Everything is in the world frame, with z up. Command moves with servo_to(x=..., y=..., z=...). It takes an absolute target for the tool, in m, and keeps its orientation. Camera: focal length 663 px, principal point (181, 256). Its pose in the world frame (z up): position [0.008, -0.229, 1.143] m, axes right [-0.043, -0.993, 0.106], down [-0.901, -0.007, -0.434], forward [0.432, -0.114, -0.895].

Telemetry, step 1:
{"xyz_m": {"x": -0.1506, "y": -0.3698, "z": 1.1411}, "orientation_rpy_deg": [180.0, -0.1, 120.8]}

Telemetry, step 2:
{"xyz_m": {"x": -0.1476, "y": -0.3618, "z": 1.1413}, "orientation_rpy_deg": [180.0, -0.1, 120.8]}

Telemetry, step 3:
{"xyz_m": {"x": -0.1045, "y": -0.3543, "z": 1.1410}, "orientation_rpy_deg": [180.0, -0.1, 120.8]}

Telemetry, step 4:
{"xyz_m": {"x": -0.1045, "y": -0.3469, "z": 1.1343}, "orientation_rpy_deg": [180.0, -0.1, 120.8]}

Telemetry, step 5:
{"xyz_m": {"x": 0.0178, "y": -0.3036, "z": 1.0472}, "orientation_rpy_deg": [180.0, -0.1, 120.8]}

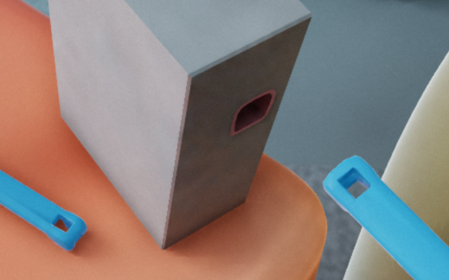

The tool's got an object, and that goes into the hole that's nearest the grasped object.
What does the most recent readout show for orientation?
[180.0, -0.1, 120.8]
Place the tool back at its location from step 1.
servo_to(x=-0.1506, y=-0.3698, z=1.1411)
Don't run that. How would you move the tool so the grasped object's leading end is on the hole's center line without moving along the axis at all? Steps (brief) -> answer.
Now at {"x": 0.0178, "y": -0.3036, "z": 1.0472}
Move by {"x": 0.0012, "y": -0.0019, "z": -0.0114}
x: 0.0178 + 0.0012 = 0.0190
y: -0.3036 - 0.0019 = -0.3055
z: 1.0472 - 0.0114 = 1.0358
Final answer: servo_to(x=0.0190, y=-0.3055, z=1.0358)
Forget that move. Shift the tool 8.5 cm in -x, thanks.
servo_to(x=-0.0672, y=-0.3036, z=1.0472)
